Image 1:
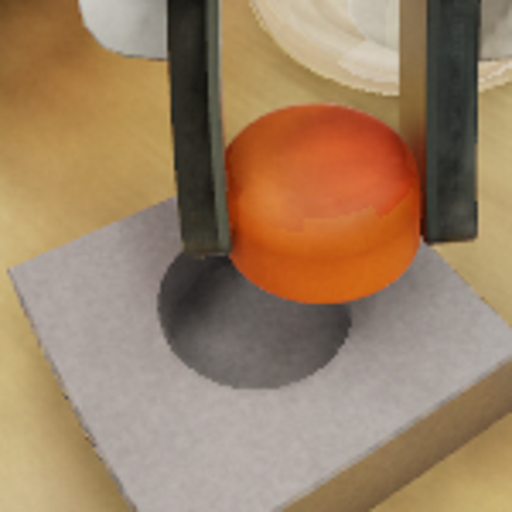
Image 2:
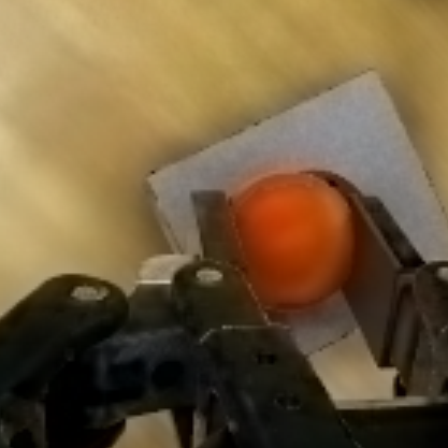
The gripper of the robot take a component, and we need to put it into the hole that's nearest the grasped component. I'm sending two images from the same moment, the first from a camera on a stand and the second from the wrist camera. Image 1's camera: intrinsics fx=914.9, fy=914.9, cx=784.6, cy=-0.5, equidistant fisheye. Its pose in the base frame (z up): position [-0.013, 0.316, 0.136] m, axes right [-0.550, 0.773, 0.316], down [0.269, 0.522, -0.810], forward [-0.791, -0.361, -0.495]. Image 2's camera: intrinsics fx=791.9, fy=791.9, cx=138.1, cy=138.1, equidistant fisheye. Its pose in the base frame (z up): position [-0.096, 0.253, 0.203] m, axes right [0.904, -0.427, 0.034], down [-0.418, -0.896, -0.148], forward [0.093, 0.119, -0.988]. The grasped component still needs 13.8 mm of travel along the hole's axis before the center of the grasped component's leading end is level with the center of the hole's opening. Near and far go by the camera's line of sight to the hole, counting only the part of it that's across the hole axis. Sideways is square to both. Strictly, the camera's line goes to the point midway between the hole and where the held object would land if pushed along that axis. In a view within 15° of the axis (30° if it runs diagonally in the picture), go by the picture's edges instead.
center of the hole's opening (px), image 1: (254, 302)
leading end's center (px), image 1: (322, 231)
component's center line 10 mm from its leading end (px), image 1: (318, 178)
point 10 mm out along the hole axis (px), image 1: (248, 261)
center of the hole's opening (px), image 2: (314, 233)
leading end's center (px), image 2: (280, 238)
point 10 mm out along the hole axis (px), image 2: (325, 232)
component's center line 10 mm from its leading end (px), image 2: (290, 242)
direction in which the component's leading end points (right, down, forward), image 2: [-0.05, 0.03, 1.00]
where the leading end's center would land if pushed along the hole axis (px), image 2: (268, 239)
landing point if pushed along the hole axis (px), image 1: (324, 288)
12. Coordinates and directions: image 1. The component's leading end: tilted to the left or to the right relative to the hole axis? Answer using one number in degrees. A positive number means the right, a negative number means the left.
+1.1
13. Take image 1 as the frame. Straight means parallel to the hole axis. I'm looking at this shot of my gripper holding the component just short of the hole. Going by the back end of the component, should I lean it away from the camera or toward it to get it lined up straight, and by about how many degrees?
Toward the camera, 6.4°
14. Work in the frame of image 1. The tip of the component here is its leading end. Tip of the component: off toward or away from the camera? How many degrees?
Toward, 6.4°
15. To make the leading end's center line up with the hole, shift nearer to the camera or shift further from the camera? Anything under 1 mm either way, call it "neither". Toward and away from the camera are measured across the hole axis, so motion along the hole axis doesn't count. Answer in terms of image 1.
nearer
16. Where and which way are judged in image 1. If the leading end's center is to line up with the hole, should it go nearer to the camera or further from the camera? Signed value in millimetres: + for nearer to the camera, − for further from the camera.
+1.9
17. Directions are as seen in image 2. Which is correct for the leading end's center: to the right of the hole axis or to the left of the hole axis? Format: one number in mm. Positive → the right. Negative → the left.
-11.6
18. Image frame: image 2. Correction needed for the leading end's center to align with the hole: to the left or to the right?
right
